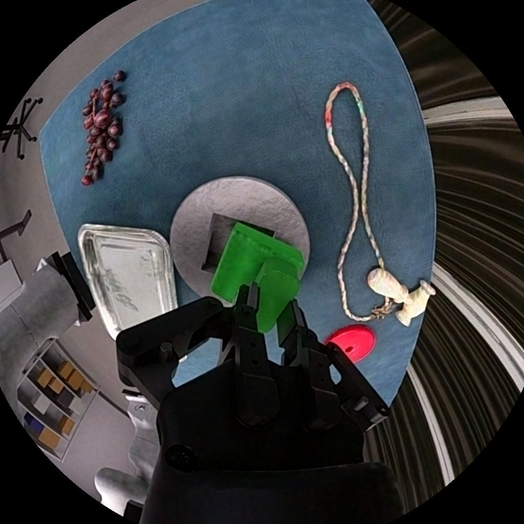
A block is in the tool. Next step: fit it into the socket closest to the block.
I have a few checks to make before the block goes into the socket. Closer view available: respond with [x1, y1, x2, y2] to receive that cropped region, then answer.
[160, 150, 350, 340]
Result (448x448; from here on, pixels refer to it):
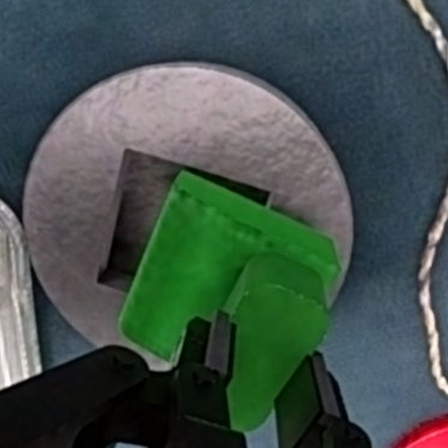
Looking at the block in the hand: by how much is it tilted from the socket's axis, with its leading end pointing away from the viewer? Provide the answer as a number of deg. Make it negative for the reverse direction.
-1.1
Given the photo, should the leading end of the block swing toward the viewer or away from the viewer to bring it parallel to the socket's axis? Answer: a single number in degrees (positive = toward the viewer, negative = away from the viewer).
-1.1
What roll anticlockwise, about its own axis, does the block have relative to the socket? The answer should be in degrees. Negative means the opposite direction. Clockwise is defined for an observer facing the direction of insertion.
-7.3
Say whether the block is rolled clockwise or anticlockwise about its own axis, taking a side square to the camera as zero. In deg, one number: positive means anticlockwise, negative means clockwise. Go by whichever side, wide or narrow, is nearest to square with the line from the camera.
-13.6
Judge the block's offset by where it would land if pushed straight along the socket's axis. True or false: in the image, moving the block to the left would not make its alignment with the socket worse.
True
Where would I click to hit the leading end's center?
(224, 273)
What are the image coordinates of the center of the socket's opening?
(178, 240)
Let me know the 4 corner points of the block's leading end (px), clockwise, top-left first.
(183, 168), (334, 238), (260, 360), (127, 304)
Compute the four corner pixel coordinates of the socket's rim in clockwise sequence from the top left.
(124, 146), (274, 192), (227, 323), (96, 282)
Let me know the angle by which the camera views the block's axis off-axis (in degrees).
28.0 deg
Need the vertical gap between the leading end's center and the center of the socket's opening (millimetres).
24.2 mm
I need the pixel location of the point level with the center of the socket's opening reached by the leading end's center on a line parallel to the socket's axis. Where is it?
(229, 249)
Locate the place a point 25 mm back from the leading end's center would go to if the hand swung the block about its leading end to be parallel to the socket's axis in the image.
(219, 304)
